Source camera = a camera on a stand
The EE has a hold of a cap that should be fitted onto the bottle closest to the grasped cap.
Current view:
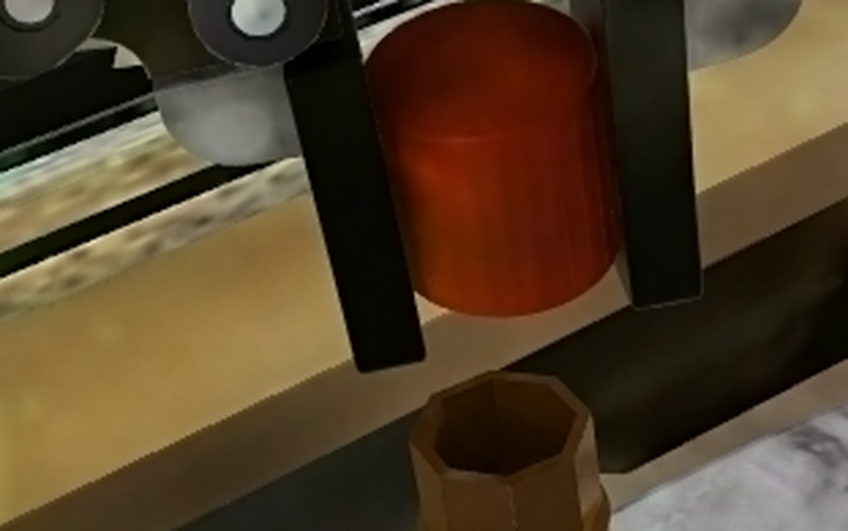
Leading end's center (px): (504, 237)
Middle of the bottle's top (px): (498, 425)
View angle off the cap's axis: 47°
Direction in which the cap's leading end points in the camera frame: [0.17, 0.75, 0.64]
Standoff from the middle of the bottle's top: 19 mm
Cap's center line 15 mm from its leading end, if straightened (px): (485, 107)
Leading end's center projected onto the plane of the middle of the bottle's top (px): (525, 383)
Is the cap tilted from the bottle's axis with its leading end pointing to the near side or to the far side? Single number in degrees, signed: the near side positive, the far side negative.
-10
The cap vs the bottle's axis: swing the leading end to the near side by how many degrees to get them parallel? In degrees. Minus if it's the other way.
10
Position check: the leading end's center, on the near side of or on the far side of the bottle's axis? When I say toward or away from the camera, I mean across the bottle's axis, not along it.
Far side
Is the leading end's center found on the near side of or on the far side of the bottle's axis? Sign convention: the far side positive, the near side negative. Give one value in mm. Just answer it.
6
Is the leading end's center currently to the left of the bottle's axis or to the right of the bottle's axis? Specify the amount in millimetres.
3 mm right
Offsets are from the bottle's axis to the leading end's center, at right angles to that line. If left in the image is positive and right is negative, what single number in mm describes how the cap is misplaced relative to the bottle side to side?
-3 mm
